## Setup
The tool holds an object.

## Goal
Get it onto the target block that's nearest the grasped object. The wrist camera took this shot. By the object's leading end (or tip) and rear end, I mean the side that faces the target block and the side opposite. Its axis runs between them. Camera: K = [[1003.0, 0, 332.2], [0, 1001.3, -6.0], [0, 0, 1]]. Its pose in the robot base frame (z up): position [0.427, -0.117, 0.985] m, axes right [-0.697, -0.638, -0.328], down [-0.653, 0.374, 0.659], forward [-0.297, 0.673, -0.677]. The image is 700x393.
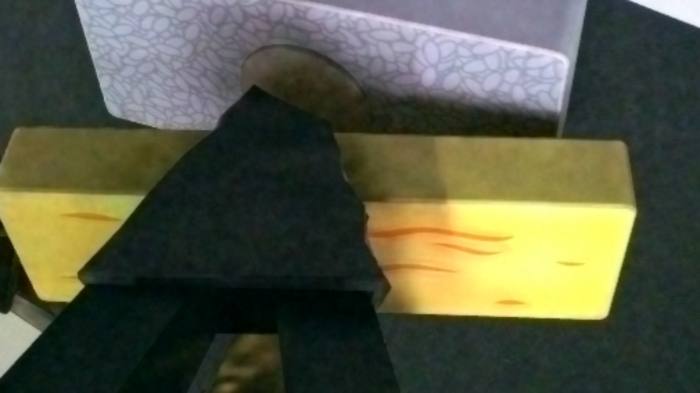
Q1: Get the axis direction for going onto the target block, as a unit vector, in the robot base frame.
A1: [0.00, 0.00, -1.00]
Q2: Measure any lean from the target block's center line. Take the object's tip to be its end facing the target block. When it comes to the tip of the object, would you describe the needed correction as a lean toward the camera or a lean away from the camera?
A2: Toward
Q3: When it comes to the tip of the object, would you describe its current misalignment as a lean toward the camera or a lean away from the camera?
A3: Away
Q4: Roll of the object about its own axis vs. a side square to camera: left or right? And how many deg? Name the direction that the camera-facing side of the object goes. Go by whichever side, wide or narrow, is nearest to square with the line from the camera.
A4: 6° left
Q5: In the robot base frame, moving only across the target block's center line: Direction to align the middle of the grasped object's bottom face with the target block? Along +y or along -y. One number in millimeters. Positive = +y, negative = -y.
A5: 3
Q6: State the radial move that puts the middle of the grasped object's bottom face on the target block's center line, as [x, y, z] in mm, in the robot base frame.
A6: [6.2, 3.3, 0.0]
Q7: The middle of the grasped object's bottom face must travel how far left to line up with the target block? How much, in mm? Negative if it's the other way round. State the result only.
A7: 7
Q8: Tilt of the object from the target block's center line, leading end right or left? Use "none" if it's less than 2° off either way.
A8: Left
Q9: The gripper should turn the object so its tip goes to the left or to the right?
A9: So the tip goes to the right.
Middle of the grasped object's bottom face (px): [319, 188]
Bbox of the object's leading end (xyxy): [13, 120, 628, 250]
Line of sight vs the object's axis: 55°
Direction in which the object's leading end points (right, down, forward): [0.06, -0.69, 0.73]
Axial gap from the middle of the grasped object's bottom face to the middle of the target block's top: 12 mm
